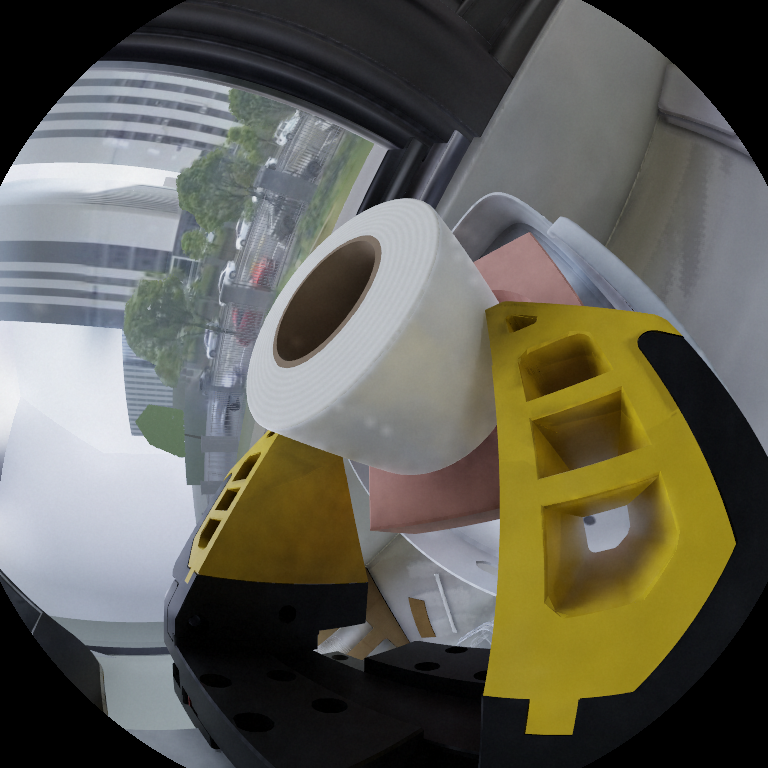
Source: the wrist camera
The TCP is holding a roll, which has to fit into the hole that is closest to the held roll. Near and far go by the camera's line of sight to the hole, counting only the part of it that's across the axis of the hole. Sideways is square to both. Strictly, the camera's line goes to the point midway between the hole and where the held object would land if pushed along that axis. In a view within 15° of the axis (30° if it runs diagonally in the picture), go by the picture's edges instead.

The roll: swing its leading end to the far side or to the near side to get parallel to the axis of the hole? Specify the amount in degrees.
Near side, 1°
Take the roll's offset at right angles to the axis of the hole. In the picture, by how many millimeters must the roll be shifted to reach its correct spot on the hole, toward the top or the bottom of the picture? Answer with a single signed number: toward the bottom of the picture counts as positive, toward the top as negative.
-16.3 mm
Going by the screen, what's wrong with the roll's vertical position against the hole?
It's low
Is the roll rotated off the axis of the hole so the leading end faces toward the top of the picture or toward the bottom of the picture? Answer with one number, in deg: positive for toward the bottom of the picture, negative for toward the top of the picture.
0
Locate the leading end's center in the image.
(421, 373)
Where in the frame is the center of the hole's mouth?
(471, 356)
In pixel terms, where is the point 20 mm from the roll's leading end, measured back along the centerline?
(380, 342)
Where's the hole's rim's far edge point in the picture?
(429, 321)
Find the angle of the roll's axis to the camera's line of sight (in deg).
44°
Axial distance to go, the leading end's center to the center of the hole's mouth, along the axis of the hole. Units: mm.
20.8 mm
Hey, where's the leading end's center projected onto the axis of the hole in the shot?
(444, 326)
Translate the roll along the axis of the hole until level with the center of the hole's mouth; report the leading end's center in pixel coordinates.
(452, 398)
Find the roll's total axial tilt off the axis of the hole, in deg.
1°
